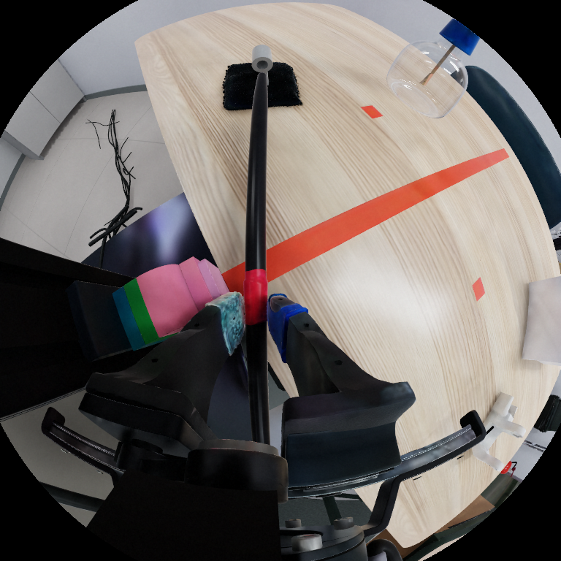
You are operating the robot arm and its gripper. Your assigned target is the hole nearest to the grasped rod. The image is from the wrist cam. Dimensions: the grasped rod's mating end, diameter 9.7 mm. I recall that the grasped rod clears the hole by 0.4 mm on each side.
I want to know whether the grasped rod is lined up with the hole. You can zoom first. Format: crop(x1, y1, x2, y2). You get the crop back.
crop(230, 30, 330, 130)
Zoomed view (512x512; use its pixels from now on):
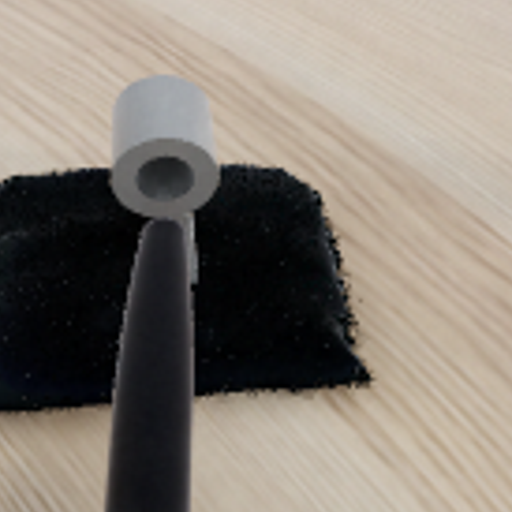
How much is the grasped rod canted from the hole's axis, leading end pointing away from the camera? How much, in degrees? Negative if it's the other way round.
-4
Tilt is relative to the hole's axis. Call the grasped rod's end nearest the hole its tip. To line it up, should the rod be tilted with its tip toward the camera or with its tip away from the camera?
Tilt it 4° with its tip away from the camera.
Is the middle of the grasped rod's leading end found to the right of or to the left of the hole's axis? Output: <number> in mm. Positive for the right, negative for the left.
-1
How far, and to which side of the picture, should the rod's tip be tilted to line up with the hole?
4° to the left
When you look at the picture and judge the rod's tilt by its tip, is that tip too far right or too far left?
The tip is too far right.
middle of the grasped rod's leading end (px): (164, 227)
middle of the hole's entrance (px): (164, 178)
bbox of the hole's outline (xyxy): [135, 156, 194, 200]
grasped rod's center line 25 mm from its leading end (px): (158, 304)
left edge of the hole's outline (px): (135, 180)
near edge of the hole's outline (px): (163, 156)
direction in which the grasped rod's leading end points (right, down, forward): [-0.01, -1.00, 0.04]
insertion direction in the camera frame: [-0.07, -0.99, 0.10]
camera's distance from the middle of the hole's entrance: 23.7 cm
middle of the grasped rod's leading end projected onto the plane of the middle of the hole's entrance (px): (161, 179)
